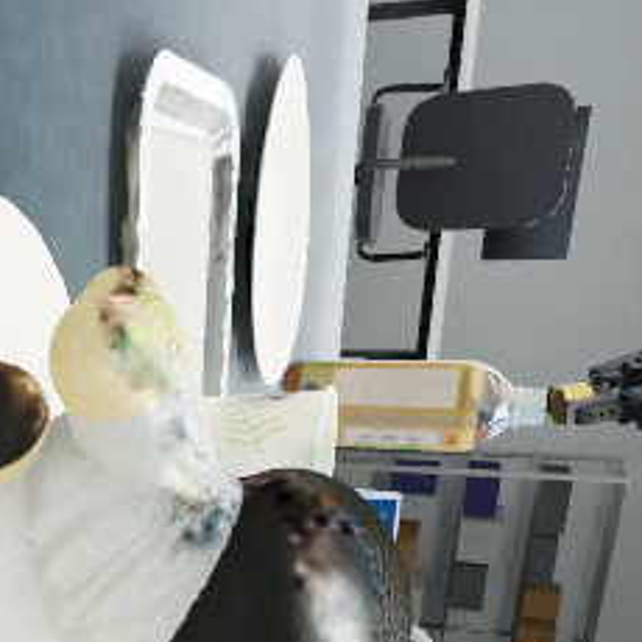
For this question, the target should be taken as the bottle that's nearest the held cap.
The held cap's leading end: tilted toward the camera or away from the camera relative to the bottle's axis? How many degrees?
Toward, 19 deg
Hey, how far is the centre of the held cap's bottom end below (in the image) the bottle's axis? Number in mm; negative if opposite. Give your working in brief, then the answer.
Leading end at (558, 406), bottle at (544, 407)
Gap along the axis ≈ 10.3 mm
Pushed straight on, it lands at (544, 406)
Its miss has a component of 1.4 px up in the image
Scale that way ≈ 1.29 px/mm
Offset = 1.4 / 1.29 = 1.1 mm
Answer: -1.1
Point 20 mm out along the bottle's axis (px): (572, 408)
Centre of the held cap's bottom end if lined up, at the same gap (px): (558, 408)
